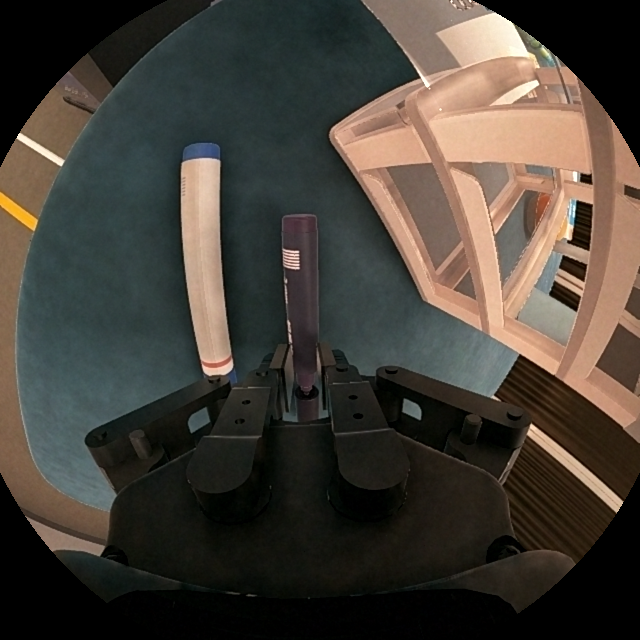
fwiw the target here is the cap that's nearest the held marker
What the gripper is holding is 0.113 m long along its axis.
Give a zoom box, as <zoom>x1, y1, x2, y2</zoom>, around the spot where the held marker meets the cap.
<zoom>260, 350, 360, 450</zoom>
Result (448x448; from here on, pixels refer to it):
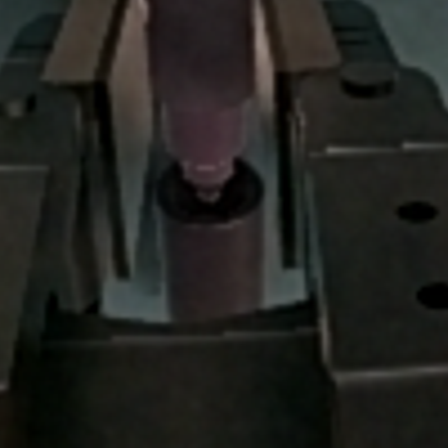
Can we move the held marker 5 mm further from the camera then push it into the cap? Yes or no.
No. Tilt the held marker's back end 4 deg further from the camera, pivoting on its leading end. Then make that move, and push it straight in.
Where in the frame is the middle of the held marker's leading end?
[209, 198]
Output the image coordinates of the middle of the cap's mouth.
[209, 187]
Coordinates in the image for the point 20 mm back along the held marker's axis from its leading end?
[204, 103]
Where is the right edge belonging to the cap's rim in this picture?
[249, 185]
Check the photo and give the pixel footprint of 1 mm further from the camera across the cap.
4.3
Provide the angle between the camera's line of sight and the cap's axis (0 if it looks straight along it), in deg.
47
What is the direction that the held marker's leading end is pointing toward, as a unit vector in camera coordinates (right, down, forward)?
[0.00, 0.86, 0.51]
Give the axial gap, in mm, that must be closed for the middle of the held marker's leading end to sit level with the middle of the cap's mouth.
3 mm
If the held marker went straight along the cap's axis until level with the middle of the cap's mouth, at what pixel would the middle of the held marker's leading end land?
[210, 211]
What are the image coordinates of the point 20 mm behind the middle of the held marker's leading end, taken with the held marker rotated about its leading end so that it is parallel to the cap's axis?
[204, 96]
